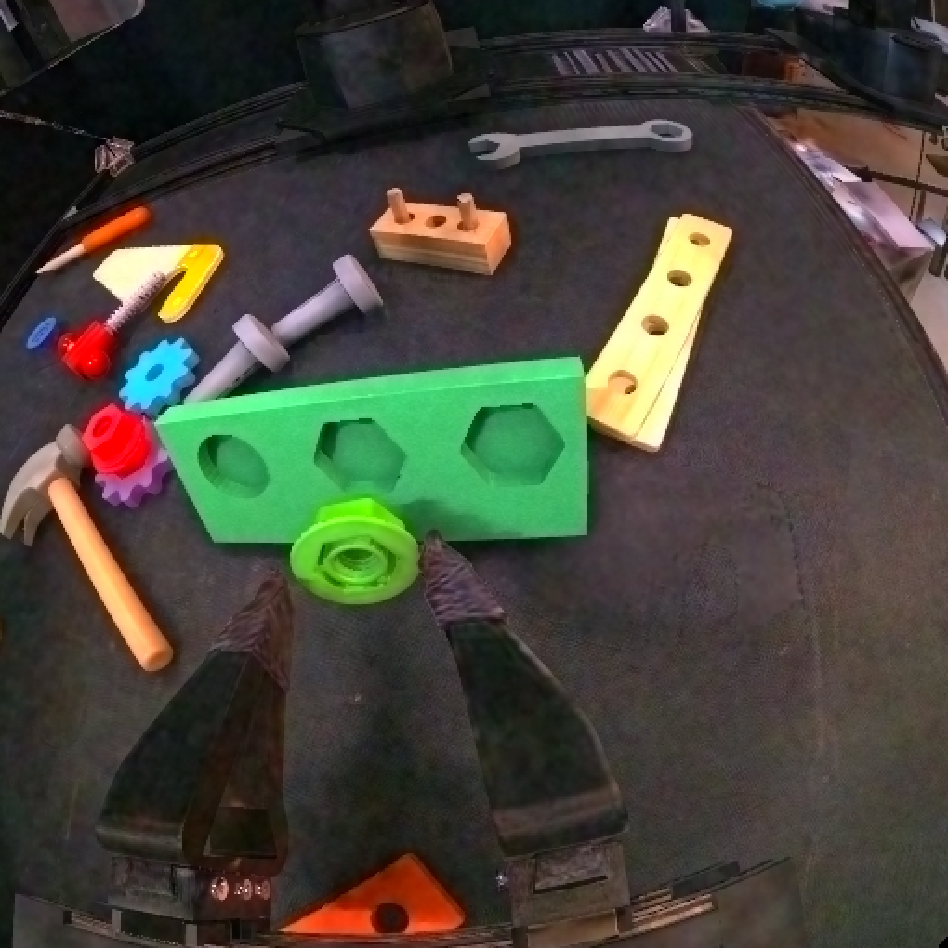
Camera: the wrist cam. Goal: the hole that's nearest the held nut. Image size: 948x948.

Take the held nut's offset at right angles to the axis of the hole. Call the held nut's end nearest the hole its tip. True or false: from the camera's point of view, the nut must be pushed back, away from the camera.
False
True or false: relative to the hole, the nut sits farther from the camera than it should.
True
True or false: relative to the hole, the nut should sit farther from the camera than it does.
False
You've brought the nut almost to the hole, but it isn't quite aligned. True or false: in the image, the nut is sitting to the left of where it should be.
False
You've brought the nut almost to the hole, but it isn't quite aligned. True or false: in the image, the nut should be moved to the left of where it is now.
True
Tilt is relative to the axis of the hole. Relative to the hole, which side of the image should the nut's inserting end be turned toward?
Right
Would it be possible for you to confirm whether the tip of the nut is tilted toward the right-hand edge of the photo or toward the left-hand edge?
It is tilted toward the left-hand edge.
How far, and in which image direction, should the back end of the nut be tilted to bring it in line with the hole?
14° to the left
